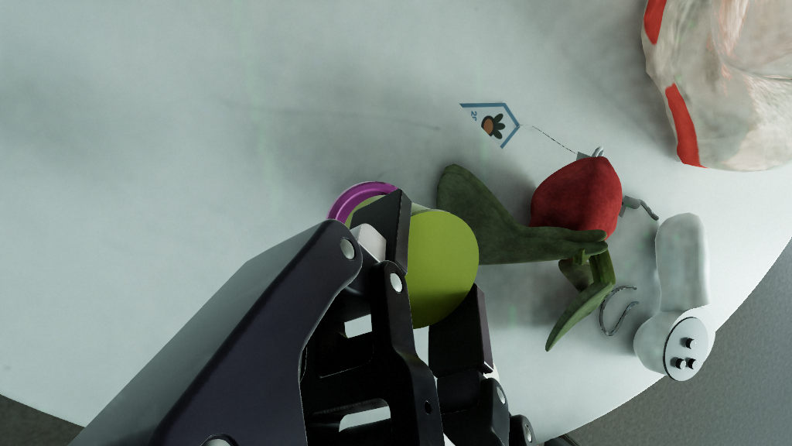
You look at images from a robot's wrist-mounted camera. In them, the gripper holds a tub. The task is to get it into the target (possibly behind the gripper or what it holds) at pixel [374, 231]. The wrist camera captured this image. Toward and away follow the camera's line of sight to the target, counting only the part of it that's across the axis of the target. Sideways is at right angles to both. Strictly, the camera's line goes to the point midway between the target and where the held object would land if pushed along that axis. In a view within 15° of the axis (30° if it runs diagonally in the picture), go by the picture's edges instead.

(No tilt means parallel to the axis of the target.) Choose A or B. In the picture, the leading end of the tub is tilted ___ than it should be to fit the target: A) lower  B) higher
B
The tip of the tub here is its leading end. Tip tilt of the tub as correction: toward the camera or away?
As correction, the tip should be tilted 6° away from the camera.
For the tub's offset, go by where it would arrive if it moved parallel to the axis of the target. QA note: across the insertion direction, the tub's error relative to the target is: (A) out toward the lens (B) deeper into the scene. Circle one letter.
A
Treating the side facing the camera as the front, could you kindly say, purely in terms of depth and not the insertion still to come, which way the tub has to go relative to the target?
Toward the back
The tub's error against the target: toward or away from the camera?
Toward
